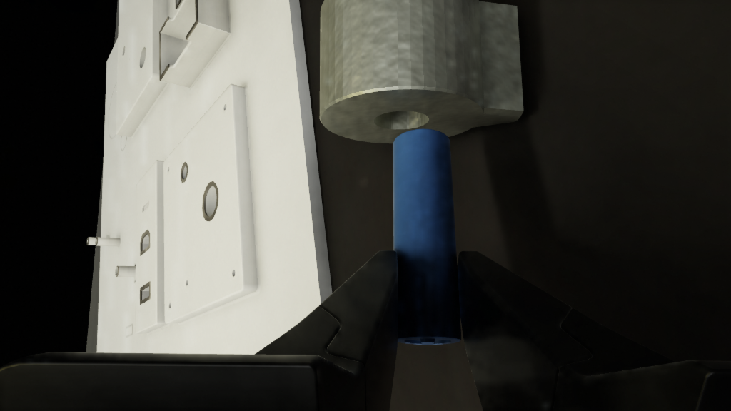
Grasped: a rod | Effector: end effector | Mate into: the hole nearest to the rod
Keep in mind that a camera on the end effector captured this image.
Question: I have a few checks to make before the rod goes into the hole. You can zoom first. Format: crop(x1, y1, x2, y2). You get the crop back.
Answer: crop(270, 10, 630, 370)
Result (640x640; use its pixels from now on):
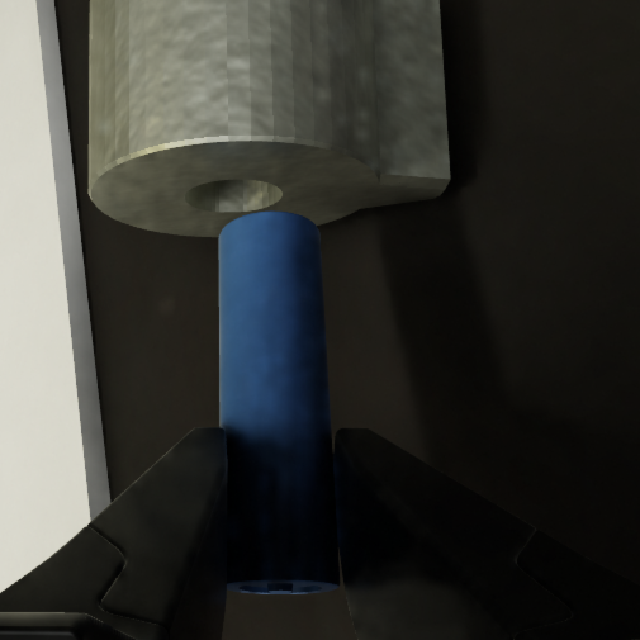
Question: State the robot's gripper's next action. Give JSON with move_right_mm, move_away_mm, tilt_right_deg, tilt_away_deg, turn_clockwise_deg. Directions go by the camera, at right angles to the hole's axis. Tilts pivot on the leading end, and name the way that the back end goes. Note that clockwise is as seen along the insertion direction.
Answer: {"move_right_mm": -5.2, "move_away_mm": 7.4, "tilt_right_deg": 0, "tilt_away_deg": 13, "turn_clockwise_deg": 0}
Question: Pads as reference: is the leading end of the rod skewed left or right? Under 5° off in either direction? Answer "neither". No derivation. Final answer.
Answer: neither
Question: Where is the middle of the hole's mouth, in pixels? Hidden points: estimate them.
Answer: (233, 196)
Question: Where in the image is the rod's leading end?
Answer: (268, 230)
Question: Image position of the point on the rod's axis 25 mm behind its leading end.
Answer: (274, 394)
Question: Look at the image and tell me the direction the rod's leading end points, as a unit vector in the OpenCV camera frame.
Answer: [0.01, -0.93, 0.37]
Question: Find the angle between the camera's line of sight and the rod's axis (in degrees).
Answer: 60
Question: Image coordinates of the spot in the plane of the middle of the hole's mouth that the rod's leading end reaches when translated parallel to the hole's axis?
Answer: (267, 178)
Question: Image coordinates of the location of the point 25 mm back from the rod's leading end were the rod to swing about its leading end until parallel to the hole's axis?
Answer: (273, 403)
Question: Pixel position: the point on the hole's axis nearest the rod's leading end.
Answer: (234, 246)
